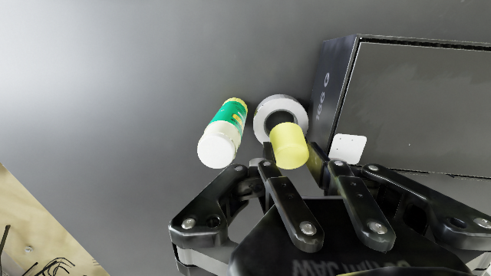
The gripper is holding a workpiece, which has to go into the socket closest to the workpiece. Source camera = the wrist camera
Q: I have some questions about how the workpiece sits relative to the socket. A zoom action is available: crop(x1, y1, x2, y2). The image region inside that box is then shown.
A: crop(230, 90, 330, 190)
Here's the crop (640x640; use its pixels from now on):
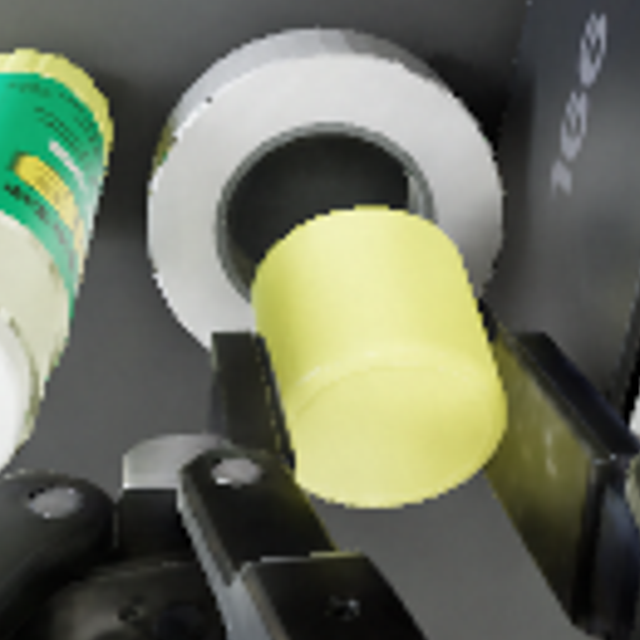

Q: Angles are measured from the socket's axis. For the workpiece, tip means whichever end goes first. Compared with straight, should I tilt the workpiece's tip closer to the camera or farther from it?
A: Farther from the camera.

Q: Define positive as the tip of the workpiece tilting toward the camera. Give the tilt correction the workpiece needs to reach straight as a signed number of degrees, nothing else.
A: -17.3

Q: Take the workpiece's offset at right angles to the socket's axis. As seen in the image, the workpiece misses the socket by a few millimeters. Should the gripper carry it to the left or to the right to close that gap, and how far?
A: To the left, 2 mm

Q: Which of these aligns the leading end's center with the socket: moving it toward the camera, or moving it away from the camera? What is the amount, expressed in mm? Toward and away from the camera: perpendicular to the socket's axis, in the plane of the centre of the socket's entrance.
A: 0 mm

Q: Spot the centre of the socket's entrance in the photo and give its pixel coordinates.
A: (324, 228)

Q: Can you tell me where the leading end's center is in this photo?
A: (357, 291)

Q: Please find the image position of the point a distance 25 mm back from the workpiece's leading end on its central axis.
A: (383, 412)

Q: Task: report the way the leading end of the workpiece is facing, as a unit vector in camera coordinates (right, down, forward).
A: [0.02, -0.65, 0.76]

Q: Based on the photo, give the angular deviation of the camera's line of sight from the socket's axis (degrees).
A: 20.4 degrees

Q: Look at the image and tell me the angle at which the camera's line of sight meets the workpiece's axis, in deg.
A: 41.0 degrees

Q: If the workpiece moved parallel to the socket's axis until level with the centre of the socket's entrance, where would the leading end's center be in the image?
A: (335, 224)

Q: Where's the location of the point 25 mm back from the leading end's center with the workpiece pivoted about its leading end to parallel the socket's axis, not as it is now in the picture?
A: (380, 365)

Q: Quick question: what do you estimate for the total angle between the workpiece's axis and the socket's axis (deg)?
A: 17.6 degrees
